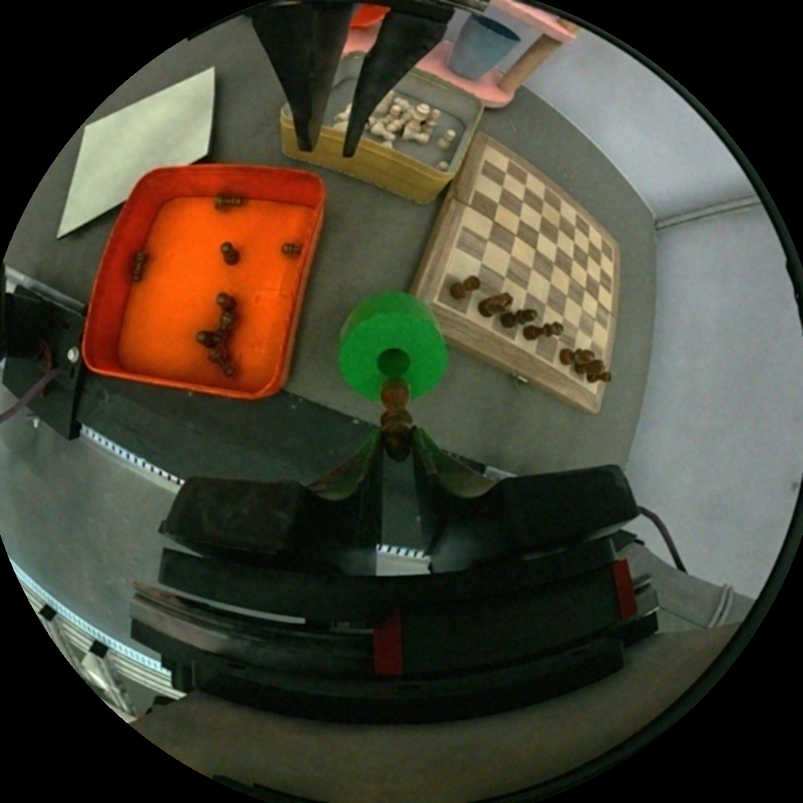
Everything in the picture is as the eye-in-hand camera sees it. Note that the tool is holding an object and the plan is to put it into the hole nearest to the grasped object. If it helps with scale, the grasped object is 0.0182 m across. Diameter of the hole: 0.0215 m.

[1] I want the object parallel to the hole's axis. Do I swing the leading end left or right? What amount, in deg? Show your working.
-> Leading end at (394, 388)
50 mm back along its center line: (397, 448)
If it were straight, that would be at (399, 453)
The difference has a component of 1.2 px left
At about 2.09 px/mm, that's 1.2 / 2.09 = 0.6 mm
Its tail end leans asin(0.6 / 50) = 1° that way, so its leading end points right
=> Left, 1°

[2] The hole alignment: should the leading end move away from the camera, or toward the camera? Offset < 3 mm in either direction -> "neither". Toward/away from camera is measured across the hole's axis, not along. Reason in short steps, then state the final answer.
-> Leading end at (394, 388), hole at (393, 362)
Gap along the axis ≈ 15.2 mm
Pushed straight in, it lands at (394, 373)
Its miss has a component of 11.1 px away from the camera
Scale that way ≈ 1.28 px/mm
Offset = 11.1 / 1.28 = 8.7 mm
=> Toward

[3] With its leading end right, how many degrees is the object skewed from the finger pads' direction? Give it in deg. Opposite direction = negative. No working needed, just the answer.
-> 0

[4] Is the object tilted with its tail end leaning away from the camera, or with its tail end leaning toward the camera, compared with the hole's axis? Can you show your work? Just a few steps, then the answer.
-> If it were straight, the object would be seen about 39° from end-on
It's seen about 35° from end-on
Its tail end leans 39 - 35 = 4° toward the camera, so its leading end points away from the camera
=> Toward
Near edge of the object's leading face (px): (394, 375)
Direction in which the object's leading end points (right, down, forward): [-0.04, -0.60, 0.80]
